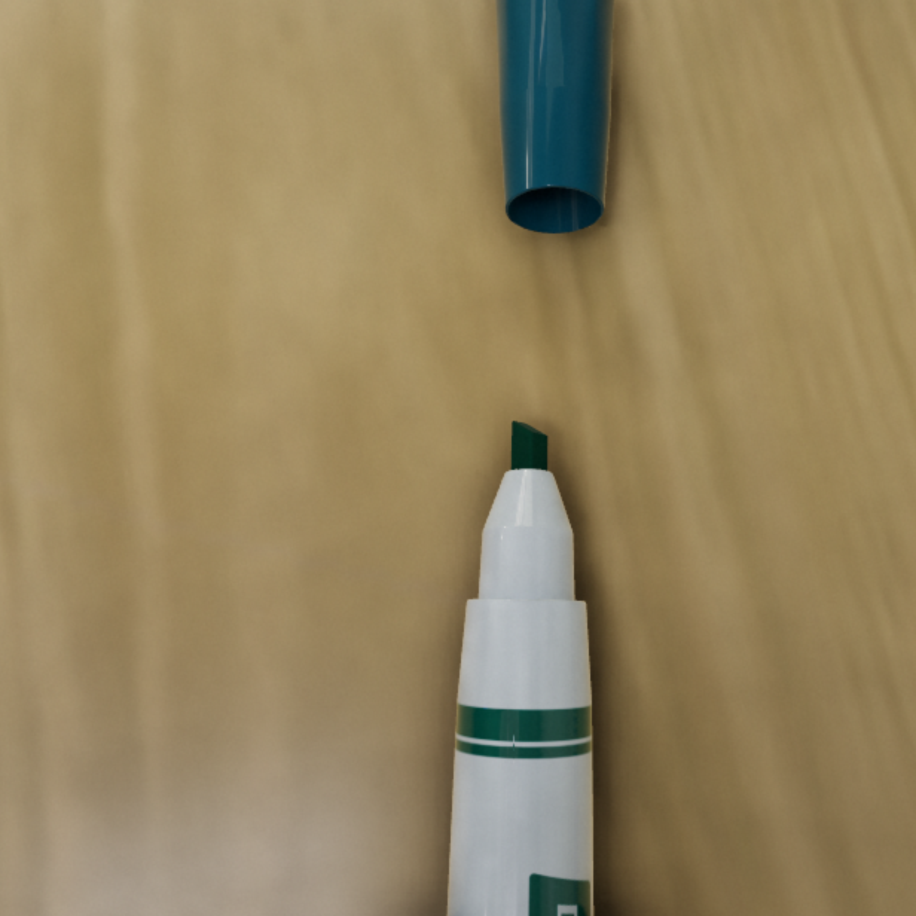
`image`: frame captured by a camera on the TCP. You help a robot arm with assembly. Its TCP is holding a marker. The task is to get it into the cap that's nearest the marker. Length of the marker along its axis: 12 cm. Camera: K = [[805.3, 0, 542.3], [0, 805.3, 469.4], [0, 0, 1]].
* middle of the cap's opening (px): [554, 211]
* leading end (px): [525, 420]
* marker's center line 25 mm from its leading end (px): [522, 604]
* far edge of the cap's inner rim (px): [553, 232]
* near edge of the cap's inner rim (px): [555, 187]
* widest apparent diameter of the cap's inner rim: 93 px
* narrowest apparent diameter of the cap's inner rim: 45 px
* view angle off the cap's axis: 63°
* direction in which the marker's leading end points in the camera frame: [0.02, -0.98, 0.19]
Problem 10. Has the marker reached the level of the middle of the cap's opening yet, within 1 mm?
no
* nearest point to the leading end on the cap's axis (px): [554, 414]
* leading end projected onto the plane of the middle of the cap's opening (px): [527, 222]
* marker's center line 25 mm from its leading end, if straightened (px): [524, 604]
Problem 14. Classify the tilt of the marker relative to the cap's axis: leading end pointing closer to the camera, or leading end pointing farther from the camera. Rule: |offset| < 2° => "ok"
ok
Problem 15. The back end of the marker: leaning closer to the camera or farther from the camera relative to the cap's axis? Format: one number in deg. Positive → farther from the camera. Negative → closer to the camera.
-1
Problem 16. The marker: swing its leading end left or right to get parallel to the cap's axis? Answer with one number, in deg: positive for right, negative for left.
-1
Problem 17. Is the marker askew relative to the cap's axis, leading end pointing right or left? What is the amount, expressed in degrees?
1° right
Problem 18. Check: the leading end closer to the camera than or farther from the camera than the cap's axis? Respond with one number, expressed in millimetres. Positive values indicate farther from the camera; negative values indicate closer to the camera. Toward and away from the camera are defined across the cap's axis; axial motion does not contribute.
3.4
